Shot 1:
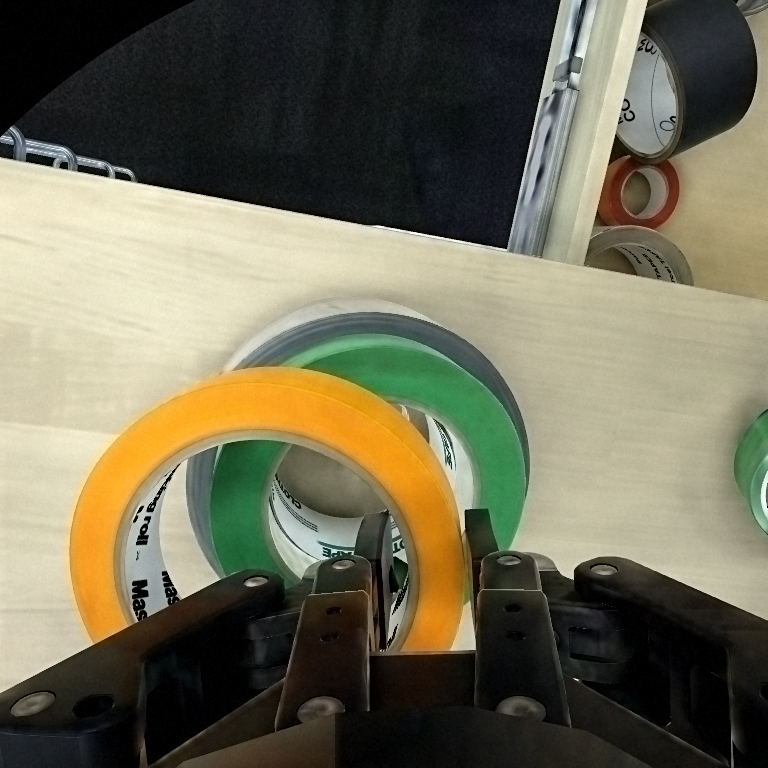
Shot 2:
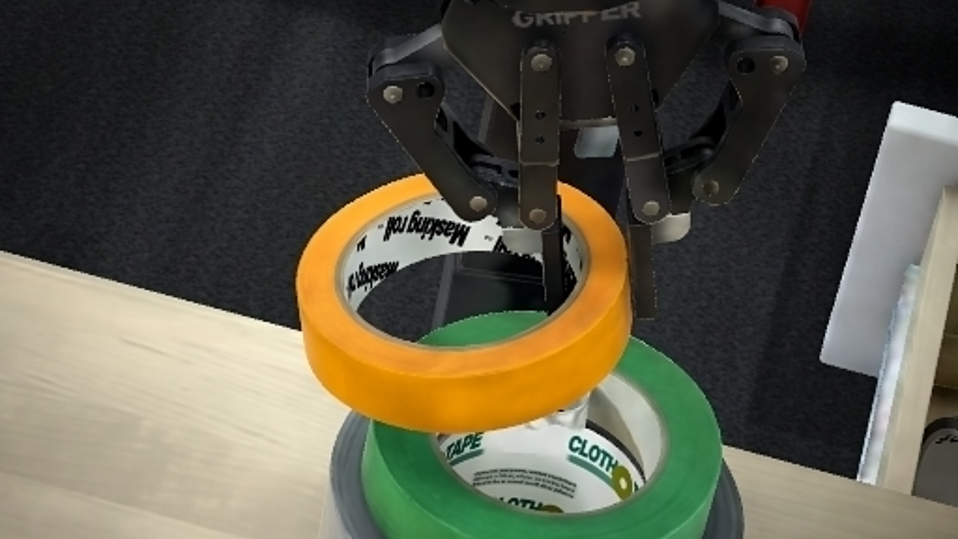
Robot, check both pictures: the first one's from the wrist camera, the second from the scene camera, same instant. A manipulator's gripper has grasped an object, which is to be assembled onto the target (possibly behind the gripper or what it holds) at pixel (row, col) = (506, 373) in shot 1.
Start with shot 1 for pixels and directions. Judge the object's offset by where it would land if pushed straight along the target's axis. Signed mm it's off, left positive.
30.9 mm
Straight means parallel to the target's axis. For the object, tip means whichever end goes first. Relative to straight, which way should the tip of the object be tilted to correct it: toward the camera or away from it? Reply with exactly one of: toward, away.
toward
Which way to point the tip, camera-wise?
Toward the camera.
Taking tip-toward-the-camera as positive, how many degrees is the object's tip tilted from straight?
-4 degrees
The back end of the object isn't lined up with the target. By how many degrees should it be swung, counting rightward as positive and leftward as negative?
+12°
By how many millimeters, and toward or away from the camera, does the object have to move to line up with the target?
12.1 mm away from the camera.
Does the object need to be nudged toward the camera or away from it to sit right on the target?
Away from it
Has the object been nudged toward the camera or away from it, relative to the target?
Toward it
